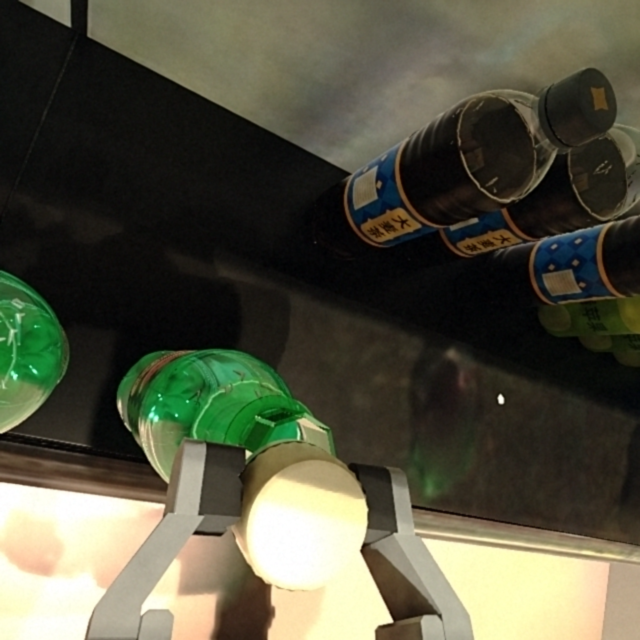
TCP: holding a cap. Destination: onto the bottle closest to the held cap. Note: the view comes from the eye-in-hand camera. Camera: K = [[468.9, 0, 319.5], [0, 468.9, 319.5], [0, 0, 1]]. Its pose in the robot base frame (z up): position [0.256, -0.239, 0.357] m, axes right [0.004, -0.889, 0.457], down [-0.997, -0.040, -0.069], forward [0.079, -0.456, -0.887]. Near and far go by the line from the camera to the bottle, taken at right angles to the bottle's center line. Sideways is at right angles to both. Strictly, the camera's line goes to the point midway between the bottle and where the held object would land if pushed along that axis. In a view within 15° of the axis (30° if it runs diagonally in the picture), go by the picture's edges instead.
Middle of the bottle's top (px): x=297, y=458
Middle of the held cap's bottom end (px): x=286, y=498
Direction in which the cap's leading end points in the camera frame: [-0.34, 0.05, 0.94]
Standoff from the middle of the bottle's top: 7 mm
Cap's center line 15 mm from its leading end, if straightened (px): x=312, y=516
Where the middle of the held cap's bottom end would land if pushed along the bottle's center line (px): x=275, y=491

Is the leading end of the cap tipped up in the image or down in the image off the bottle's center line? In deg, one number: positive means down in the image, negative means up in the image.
-4.7

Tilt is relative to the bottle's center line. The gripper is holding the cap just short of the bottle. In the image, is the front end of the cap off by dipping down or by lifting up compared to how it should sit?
up

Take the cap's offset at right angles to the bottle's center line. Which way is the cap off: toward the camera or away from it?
Toward the camera, 1 mm.

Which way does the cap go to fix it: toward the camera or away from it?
Away from the camera, 1 mm.

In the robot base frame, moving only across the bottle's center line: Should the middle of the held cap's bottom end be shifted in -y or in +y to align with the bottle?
-y

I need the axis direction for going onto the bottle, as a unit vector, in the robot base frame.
[0.00, 0.00, -1.00]

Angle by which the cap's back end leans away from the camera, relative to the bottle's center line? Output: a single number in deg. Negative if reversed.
-5.4

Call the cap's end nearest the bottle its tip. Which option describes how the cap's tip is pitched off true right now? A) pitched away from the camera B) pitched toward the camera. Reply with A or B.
A

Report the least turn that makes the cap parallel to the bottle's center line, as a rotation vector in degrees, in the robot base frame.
[7, 1, 0]
